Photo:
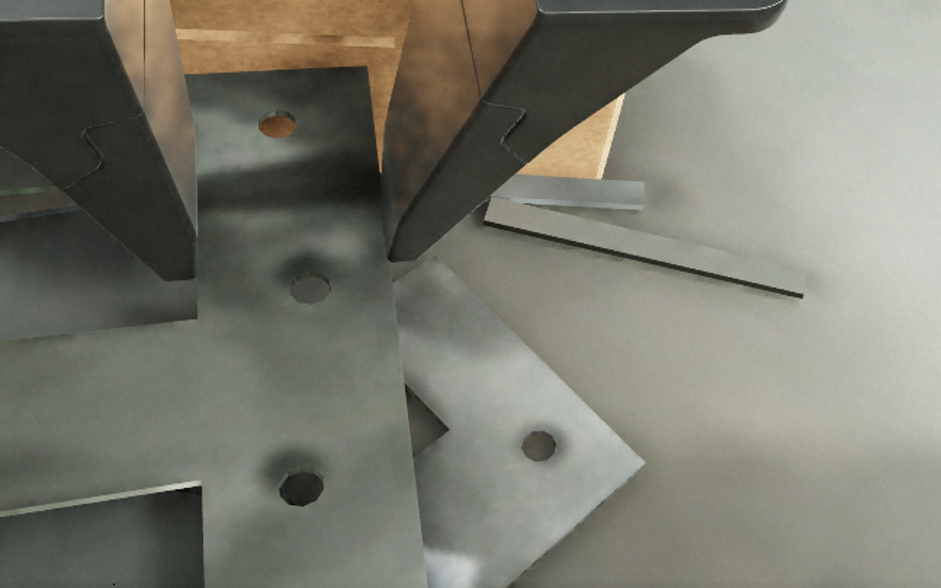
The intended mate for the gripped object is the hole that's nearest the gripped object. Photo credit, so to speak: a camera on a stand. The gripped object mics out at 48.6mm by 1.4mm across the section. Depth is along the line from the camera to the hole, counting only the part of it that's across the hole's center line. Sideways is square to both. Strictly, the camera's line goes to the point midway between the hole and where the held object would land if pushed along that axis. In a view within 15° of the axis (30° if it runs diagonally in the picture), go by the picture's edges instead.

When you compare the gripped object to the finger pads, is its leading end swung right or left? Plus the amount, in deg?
0.2° left
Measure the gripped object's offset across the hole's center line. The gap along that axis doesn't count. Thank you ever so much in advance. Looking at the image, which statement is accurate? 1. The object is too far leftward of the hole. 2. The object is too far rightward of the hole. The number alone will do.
1
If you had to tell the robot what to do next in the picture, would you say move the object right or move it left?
I'd say move it right.
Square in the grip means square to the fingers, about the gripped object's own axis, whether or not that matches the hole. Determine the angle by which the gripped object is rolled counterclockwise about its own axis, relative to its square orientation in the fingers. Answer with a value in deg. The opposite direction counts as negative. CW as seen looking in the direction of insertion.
1.5
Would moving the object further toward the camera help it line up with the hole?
Yes
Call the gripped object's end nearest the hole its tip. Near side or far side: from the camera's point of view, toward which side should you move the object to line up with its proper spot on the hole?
Near side
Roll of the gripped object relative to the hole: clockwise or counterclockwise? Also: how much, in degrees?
0.6° counterclockwise
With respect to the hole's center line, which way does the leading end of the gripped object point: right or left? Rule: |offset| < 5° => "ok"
left
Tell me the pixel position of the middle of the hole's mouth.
(214, 35)
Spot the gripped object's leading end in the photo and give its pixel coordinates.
(185, 77)
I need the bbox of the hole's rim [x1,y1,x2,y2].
[15, 22, 395, 47]
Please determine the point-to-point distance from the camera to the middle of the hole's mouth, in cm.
23.8 cm
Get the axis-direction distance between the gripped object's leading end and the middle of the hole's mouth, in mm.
6.4
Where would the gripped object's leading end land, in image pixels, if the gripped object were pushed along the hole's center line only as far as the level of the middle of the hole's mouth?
(190, 43)
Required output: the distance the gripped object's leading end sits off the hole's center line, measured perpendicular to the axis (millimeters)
3.7
